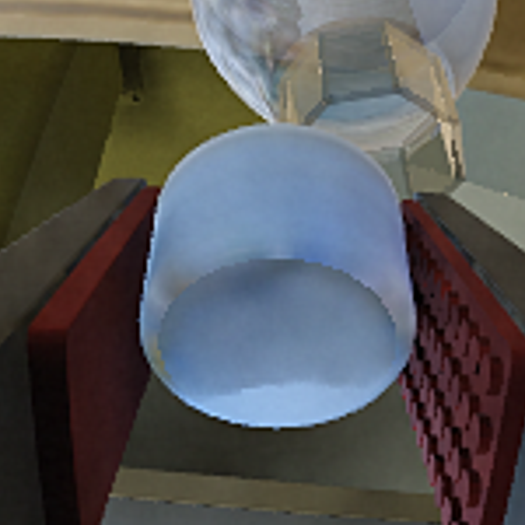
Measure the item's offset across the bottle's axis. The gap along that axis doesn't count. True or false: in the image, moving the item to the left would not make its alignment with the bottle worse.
False
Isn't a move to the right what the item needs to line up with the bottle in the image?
Yes
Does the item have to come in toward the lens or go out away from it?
in
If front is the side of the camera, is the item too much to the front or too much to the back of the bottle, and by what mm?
Too much to the back, 1.0 mm.
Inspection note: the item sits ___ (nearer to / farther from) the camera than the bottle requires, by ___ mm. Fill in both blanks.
Farther from, 1.0 mm
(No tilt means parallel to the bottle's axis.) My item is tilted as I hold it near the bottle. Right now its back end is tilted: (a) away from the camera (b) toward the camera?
b
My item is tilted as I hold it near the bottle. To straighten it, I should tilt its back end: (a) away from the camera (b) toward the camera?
a
